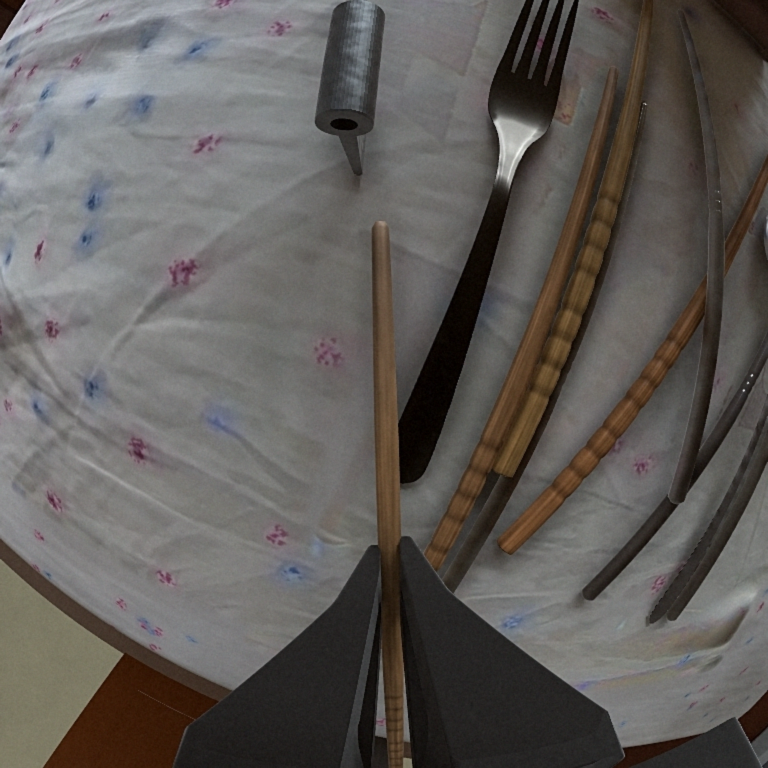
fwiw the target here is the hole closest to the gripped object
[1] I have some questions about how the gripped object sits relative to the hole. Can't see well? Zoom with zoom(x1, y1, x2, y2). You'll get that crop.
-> zoom(230, 50, 520, 340)
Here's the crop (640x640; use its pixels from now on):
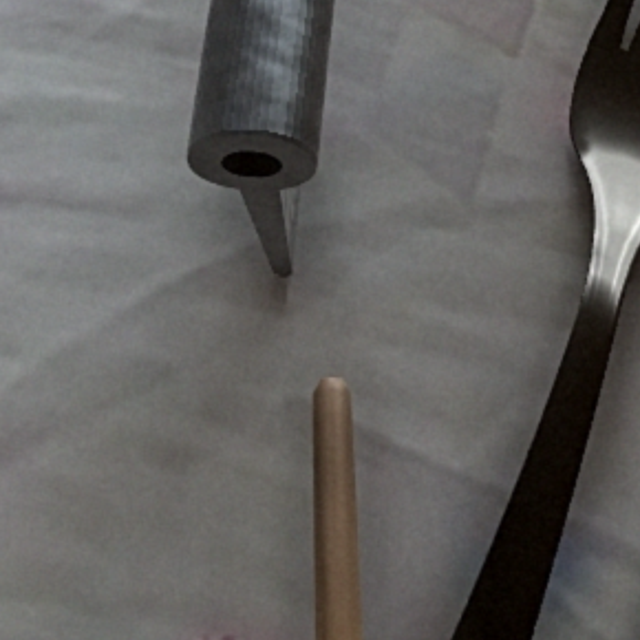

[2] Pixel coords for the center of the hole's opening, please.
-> (251, 164)

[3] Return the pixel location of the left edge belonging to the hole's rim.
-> (220, 163)

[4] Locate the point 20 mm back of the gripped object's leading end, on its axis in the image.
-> (337, 574)

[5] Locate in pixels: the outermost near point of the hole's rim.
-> (251, 150)

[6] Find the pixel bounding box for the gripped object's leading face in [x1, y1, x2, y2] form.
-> [311, 375, 350, 383]

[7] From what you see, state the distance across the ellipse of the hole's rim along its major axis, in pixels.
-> 61 px

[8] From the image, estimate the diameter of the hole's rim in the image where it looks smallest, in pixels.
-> 26 px

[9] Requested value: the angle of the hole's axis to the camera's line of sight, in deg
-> 63°

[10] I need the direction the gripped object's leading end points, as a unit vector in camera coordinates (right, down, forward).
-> [-0.03, -0.98, -0.20]

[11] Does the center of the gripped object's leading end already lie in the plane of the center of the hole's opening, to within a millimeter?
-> no

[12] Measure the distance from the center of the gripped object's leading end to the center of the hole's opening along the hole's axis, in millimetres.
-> 23.2 mm

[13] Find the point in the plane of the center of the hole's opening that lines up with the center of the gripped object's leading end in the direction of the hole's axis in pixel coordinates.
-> (347, 179)

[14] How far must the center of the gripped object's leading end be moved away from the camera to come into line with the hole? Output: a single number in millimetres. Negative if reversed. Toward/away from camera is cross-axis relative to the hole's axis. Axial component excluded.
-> -1.8

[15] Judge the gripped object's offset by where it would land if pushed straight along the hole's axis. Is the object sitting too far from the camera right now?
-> Yes

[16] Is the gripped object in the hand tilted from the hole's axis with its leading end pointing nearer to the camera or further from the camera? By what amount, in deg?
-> nearer, 1°

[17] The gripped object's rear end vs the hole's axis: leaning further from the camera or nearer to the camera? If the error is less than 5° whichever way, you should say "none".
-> none

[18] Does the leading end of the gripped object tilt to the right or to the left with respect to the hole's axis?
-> left

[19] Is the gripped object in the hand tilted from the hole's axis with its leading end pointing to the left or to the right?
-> left
